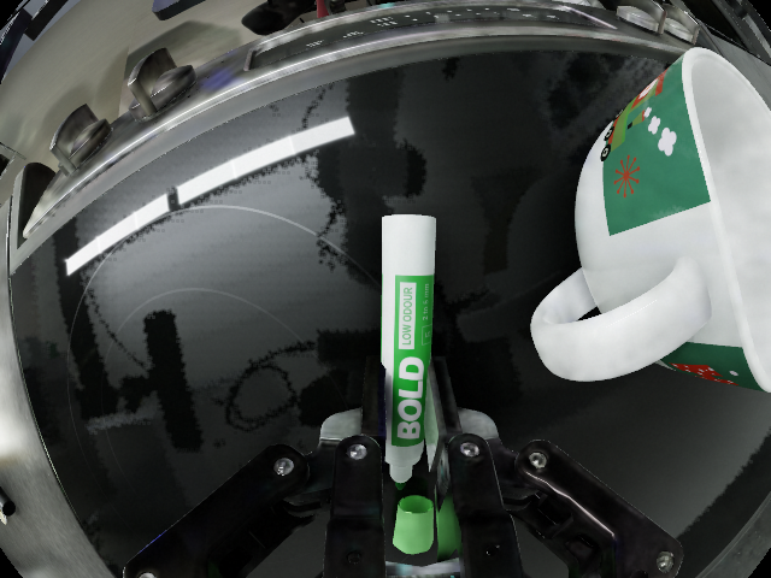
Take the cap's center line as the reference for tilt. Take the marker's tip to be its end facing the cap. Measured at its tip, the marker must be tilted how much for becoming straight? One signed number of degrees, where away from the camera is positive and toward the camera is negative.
-10°

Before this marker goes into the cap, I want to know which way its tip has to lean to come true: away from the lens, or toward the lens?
Toward the lens

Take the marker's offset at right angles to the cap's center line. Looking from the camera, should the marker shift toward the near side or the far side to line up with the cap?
Near side

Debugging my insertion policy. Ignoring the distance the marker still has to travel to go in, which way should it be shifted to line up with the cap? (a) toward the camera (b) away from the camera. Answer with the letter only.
a

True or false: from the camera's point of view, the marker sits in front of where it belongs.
False

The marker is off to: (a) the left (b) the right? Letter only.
a

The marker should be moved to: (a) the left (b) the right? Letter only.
b

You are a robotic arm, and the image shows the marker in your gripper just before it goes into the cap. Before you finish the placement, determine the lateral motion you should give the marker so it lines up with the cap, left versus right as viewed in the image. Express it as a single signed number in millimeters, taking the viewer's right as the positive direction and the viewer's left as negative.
+7.2 mm
